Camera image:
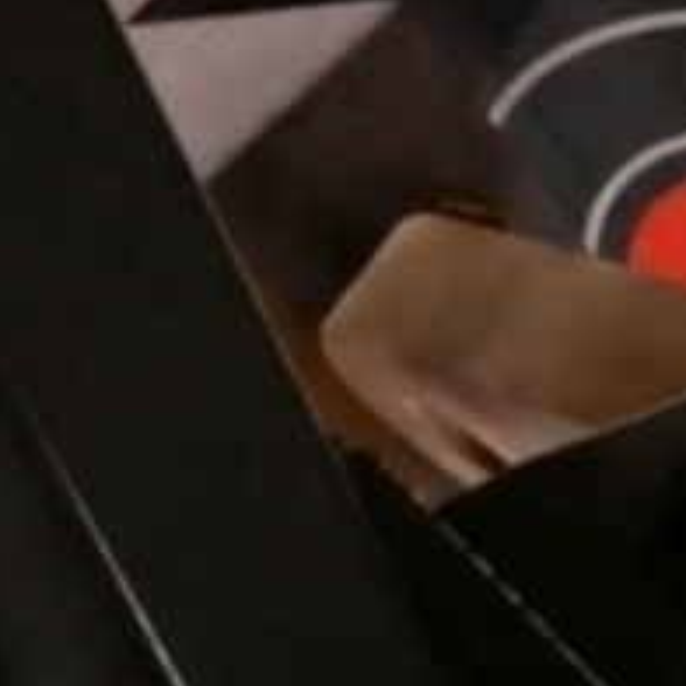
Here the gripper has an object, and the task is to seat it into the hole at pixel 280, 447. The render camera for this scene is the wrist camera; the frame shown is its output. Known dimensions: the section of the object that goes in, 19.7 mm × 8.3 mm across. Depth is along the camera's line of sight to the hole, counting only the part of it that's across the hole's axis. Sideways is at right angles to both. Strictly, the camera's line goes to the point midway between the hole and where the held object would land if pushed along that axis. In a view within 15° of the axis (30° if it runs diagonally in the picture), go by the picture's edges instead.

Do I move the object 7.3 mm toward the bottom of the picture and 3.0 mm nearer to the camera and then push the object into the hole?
Not yet. Tilt the object's back end 3 deg toward the top of the picture and 6 deg nearer to the camera, pivoting on its leading end. Roll it 8 deg clockwise, as seen from its back end. Then make that move, and slide it straight in.
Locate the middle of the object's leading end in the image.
[410, 349]
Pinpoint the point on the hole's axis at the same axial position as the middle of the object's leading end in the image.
[325, 463]
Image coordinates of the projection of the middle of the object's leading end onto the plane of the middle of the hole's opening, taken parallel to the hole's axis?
[363, 339]
